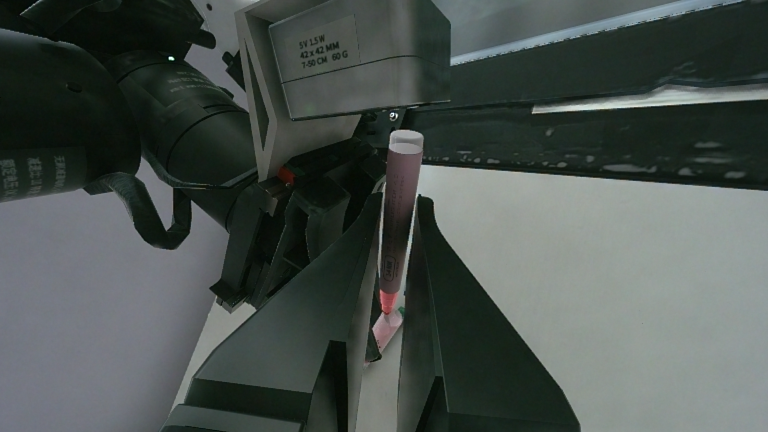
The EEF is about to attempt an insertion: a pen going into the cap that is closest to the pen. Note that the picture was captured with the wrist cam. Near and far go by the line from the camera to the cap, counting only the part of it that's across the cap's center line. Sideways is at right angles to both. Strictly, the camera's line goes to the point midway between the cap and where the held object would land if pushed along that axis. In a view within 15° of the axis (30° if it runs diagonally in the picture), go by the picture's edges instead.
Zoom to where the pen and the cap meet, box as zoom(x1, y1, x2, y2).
zoom(350, 250, 450, 350)
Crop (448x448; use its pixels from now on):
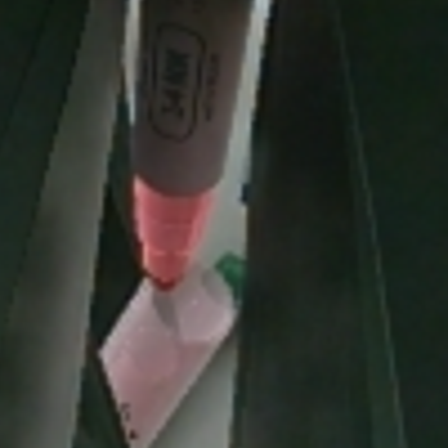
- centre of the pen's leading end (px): [162, 288]
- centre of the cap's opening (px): [190, 299]
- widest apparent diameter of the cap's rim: 85 px
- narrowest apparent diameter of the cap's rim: 69 px
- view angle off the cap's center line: 35 degrees

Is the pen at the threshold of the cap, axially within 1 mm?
yes
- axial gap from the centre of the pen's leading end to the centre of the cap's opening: 0.8 mm
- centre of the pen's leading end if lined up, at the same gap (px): [192, 296]
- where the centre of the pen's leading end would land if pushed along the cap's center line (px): [160, 291]

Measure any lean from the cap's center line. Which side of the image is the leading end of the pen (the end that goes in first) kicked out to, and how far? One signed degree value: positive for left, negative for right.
-14°

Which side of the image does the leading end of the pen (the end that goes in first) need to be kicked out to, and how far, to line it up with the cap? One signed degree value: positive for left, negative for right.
14°
